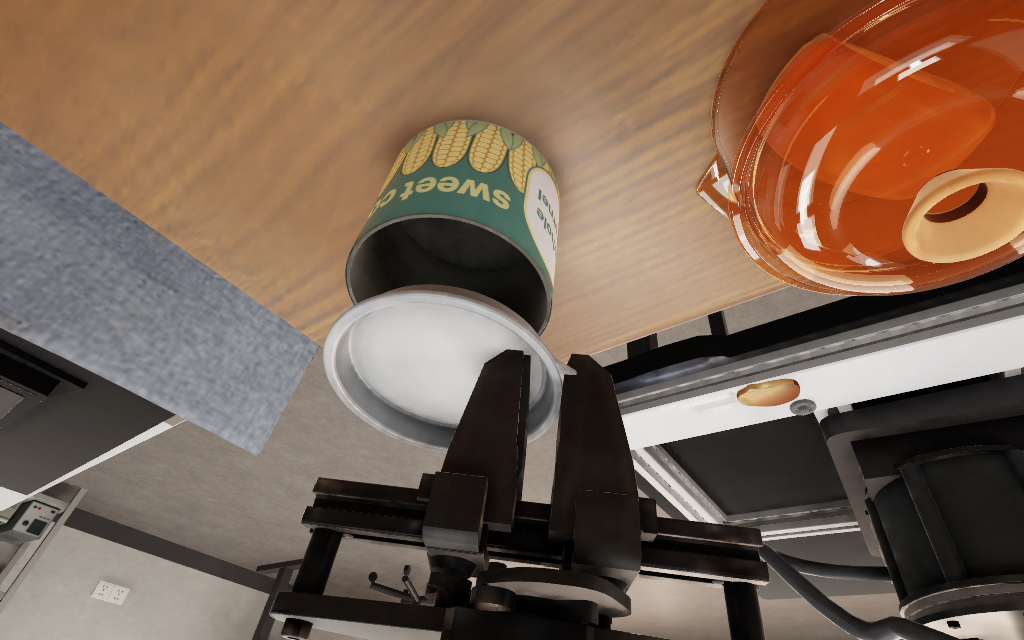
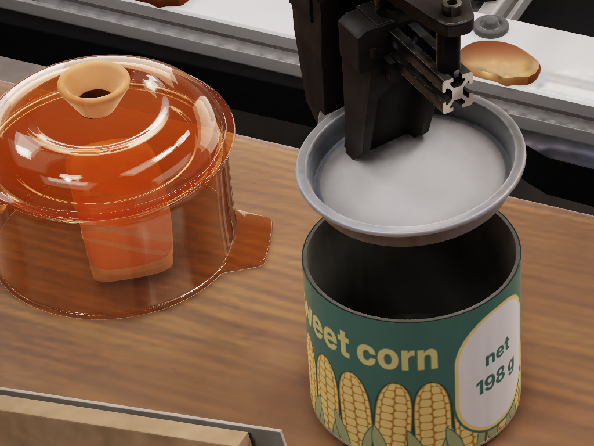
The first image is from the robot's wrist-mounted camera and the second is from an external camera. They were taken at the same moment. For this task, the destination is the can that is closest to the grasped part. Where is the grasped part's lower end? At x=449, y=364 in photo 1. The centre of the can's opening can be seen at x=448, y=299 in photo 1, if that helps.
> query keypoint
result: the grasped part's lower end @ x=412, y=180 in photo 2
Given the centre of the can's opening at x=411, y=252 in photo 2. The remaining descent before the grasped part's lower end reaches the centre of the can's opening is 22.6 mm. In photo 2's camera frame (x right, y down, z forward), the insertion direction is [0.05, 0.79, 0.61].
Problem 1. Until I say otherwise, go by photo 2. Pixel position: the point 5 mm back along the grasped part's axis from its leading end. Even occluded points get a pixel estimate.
x=411, y=166

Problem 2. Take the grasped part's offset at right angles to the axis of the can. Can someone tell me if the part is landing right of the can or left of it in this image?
It's landing right of it.

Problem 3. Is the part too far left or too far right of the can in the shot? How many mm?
Right, 1 mm

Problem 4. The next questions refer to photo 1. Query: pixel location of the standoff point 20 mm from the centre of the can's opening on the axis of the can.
x=435, y=348

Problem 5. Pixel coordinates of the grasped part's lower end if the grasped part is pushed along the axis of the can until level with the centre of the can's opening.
x=462, y=308

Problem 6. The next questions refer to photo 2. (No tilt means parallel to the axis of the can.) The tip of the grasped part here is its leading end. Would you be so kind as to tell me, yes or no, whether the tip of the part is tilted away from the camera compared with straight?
Yes

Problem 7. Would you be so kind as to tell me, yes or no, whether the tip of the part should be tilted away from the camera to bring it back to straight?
No

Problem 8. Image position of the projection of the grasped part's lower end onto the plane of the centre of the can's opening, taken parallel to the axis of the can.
x=414, y=241

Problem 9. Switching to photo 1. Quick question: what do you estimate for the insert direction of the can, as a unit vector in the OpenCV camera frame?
[0.11, -0.74, 0.67]

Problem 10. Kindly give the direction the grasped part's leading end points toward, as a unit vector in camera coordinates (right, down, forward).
[0.12, -0.67, 0.73]

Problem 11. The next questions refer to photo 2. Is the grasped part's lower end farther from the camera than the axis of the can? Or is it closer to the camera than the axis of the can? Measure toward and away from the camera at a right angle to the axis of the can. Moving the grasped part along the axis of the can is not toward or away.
Farther

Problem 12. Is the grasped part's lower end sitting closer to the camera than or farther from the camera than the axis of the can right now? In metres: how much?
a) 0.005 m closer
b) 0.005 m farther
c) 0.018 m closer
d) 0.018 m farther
b

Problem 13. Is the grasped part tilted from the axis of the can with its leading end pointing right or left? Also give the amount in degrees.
Right, 4 degrees

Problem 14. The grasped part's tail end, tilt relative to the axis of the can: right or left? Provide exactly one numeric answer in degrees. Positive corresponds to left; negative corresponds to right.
4
